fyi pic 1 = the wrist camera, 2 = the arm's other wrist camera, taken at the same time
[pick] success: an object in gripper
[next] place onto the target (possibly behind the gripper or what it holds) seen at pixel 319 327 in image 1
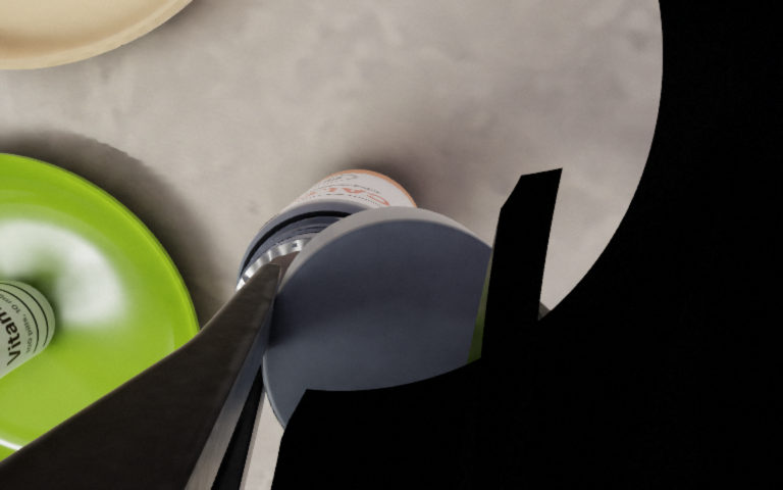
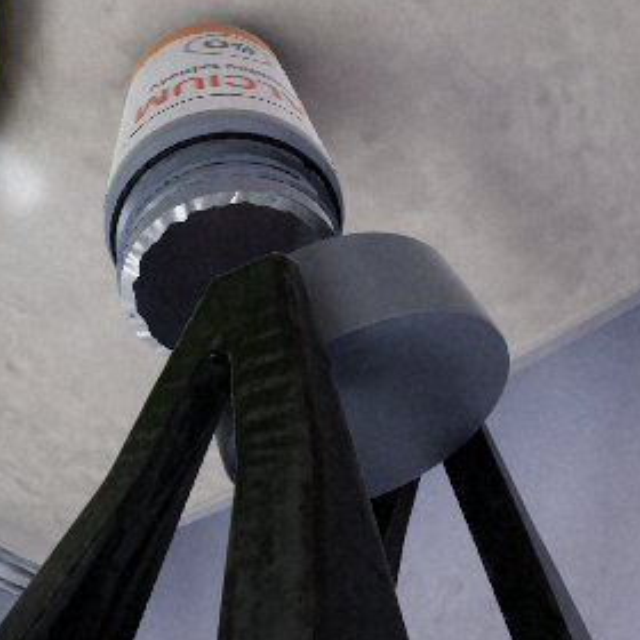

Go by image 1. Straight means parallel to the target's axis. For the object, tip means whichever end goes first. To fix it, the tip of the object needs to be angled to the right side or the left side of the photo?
It needs to be angled to the right side.

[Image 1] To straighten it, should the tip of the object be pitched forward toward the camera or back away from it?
The tip should be pitched forward toward the camera.

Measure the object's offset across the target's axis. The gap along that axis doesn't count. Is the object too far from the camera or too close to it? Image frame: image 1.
Too close to the camera, by 8.3 mm.

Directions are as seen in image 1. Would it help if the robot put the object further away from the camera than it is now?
Yes

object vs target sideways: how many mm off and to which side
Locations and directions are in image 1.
15.6 mm, right

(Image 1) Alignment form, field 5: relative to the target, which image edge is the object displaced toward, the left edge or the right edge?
Right edge
